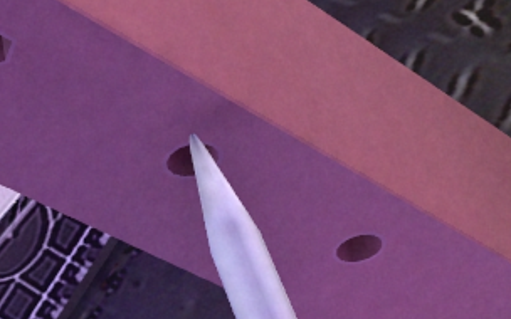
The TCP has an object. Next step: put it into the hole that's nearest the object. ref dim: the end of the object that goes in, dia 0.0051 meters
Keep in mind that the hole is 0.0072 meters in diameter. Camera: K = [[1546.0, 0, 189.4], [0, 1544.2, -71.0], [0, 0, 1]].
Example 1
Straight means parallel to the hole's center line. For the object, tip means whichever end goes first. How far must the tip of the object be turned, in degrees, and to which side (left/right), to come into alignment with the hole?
6 degrees, right
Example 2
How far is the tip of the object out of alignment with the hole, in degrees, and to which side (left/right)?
6 degrees, left
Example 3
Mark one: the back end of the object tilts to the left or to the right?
right
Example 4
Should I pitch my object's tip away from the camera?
No.
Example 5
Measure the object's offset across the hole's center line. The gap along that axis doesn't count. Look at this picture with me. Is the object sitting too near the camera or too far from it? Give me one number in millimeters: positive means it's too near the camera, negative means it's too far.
+9.5 mm
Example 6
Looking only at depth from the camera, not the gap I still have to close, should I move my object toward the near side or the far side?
Toward the far side.
